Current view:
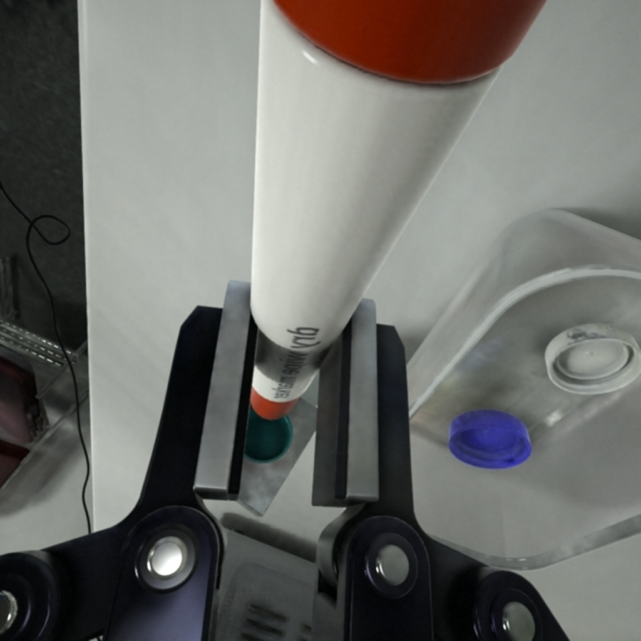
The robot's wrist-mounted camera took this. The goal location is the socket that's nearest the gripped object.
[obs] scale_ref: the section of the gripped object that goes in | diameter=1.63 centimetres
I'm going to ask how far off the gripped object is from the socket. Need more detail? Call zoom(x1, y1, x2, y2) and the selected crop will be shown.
zoom(140, 340, 340, 540)
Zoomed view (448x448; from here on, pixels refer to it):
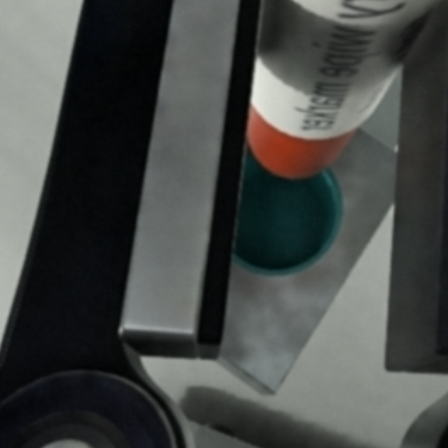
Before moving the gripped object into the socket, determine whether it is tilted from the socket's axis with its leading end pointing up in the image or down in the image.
Up
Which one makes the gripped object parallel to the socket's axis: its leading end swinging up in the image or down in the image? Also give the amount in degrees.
2.8° down
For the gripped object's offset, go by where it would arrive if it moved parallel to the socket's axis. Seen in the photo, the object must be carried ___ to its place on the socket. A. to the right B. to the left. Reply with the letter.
B
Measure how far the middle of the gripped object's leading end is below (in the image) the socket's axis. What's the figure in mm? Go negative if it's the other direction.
-11.5
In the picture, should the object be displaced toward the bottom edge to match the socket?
Yes
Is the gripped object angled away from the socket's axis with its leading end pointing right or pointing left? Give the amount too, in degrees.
0.5° right
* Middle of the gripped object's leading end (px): (296, 129)
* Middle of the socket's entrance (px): (277, 207)
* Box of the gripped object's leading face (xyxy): [247, 82, 345, 178]
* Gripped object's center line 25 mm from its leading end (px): (309, 89)
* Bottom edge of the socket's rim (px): (273, 270)
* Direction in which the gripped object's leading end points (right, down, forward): [-0.17, 0.39, 0.90]
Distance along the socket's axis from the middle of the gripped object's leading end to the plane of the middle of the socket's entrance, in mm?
Hard to tell from nearly end-on: about 0 to 8 mm. A look from the side would settle it.
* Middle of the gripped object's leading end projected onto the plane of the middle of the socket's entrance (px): (295, 135)
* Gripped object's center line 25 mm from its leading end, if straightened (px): (311, 80)
